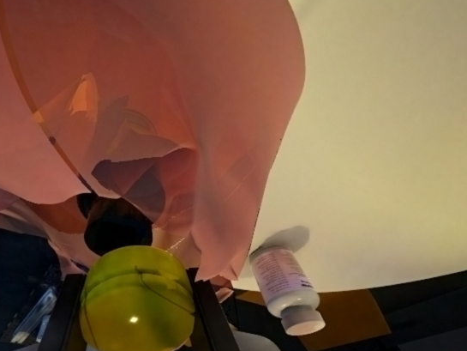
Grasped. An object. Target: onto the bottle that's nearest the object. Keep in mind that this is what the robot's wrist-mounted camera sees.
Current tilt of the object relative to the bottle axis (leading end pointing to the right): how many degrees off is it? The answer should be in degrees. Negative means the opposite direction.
0.4

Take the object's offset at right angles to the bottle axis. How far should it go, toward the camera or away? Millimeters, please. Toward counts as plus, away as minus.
-4 mm

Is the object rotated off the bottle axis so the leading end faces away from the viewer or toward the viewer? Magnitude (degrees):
14.7 degrees away

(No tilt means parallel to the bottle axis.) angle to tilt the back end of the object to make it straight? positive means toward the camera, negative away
-14.7°

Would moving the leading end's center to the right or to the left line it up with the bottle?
Left

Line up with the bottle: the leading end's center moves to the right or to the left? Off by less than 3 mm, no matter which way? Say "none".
Left

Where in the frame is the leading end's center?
(137, 286)

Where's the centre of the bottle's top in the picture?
(118, 239)

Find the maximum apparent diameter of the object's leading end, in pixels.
103

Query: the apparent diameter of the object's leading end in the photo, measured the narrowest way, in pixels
75

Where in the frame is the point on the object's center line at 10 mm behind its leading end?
(138, 308)

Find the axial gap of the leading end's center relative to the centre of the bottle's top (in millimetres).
27

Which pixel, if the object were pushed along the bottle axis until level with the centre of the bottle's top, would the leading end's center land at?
(137, 235)

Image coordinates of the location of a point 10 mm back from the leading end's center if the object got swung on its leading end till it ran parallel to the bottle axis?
(137, 312)

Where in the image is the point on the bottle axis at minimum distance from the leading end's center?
(114, 291)
